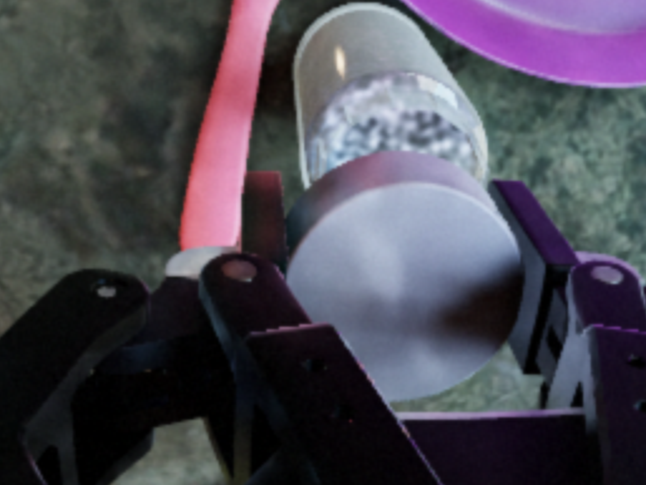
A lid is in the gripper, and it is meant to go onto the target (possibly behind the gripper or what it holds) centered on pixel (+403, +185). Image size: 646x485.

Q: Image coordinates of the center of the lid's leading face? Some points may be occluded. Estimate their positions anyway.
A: (391, 260)
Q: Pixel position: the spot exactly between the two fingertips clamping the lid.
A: (378, 220)
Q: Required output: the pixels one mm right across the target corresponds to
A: 4.8
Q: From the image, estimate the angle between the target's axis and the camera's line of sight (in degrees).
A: 24.7°
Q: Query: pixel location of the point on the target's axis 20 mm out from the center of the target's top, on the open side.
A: (417, 227)
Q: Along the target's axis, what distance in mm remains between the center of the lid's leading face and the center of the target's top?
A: 26.2 mm
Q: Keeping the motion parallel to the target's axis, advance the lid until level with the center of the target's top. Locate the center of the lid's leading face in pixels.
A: (376, 201)
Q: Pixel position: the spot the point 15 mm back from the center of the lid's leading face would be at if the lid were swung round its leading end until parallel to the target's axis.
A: (401, 302)
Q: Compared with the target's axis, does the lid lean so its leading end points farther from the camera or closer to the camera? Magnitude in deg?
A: Farther, 0.1°
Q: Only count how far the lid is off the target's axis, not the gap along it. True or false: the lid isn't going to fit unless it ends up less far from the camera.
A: True
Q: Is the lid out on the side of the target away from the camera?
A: Yes
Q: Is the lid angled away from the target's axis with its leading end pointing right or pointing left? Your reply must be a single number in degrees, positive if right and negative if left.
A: -2.0
